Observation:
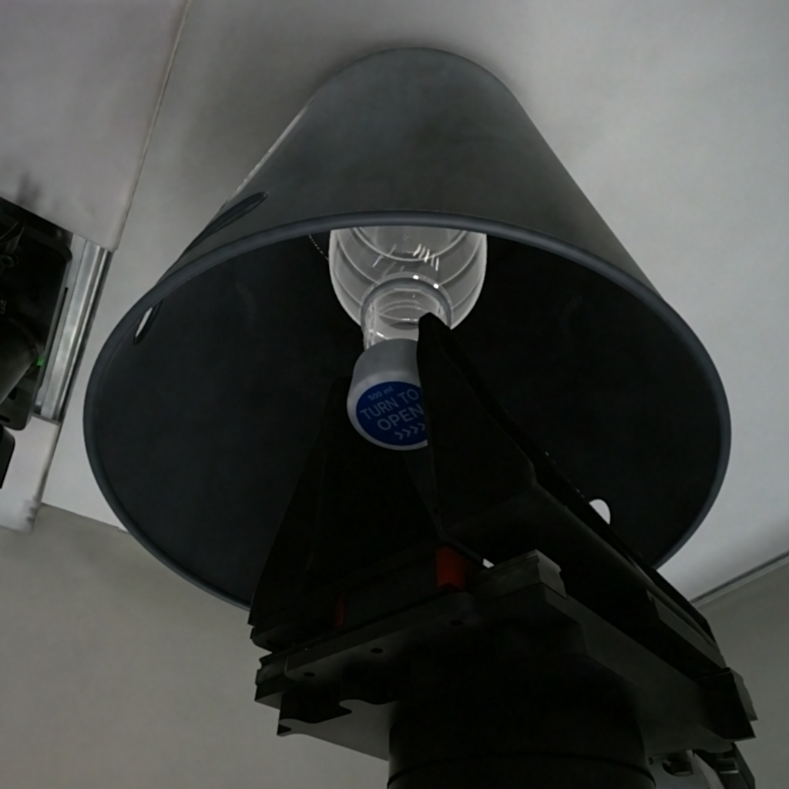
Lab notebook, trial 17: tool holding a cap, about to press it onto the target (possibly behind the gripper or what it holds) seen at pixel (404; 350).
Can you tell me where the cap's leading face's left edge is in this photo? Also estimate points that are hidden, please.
(353, 376)

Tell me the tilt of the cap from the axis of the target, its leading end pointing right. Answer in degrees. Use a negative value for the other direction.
+4.1

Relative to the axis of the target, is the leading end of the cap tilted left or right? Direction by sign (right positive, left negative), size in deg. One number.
+4.1

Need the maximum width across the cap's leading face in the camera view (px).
101 px

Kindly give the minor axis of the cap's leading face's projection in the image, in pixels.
79 px

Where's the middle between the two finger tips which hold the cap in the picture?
(411, 362)

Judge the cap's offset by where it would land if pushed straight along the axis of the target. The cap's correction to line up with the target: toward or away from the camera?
Toward

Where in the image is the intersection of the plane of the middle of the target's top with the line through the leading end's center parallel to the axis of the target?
(404, 355)

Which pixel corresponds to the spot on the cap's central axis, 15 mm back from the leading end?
(398, 411)

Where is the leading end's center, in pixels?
(403, 380)

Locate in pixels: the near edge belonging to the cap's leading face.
(405, 338)

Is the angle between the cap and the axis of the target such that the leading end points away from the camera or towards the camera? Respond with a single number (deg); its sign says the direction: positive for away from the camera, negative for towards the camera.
+3.0

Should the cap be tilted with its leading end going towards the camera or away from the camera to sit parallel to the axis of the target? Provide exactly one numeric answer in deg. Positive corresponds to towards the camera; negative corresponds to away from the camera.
+3.0

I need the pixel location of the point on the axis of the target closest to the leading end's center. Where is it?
(403, 375)

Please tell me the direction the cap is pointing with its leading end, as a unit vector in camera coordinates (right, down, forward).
[0.11, -0.62, 0.77]

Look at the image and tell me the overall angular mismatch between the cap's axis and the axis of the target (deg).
5.1 degrees
